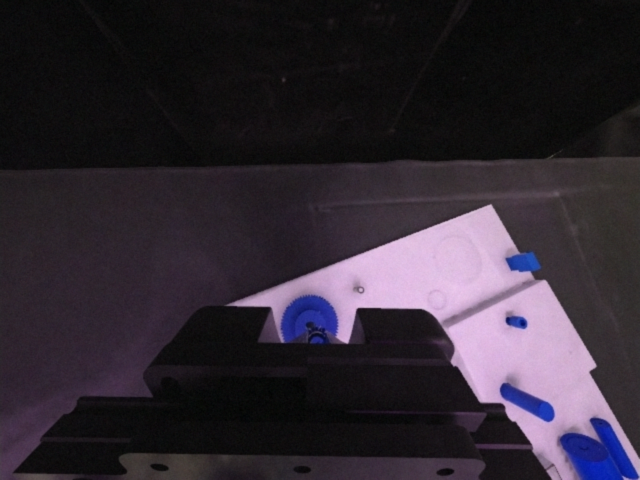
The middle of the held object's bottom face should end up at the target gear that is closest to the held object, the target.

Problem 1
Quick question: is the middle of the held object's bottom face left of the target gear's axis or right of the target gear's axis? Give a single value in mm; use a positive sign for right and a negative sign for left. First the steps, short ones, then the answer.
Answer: Leading end at (316, 339), target gear at (310, 326)
Gap along the axis ≈ 35.9 mm
Pushed straight on, it lands at (313, 330)
Its miss has a component of 3.2 px right
Scale that way ≈ 0.99 px/mm
Offset = 3.2 / 0.99 = 3.2 mm
Answer: 3.2
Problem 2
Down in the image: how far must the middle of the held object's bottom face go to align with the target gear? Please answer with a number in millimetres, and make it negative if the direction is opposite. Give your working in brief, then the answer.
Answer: Leading end at (316, 339), target gear at (310, 326)
Gap along the axis ≈ 35.9 mm
Pushed straight on, it lands at (313, 330)
Its miss has a component of 4.1 px down in the image
Scale that way ≈ 1.07 px/mm
Offset = 4.1 / 1.07 = 3.8 mm
Answer: -3.8
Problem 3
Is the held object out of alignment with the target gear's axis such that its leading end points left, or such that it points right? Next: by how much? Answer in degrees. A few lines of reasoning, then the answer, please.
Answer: Leading end at (316, 339)
10 mm back along its center line: (316, 341)
If it were straight, that would be at (317, 342)
The difference has a component of 1.0 px left
At about 1.27 px/mm, that's 1.0 / 1.27 = 0.8 mm
Its back end leans asin(0.8 / 10) = 5° that way, so its leading end points right
Answer: 5° right
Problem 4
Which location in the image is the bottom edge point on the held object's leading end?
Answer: (316, 354)
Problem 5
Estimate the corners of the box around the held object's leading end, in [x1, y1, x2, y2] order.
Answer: [303, 325, 329, 354]
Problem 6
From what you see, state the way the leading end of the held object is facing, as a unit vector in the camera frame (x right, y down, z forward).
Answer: [-0.03, 0.31, 0.95]
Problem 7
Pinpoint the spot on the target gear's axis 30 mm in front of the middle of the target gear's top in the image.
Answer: (312, 333)
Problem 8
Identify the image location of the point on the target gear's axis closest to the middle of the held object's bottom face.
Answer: (312, 334)
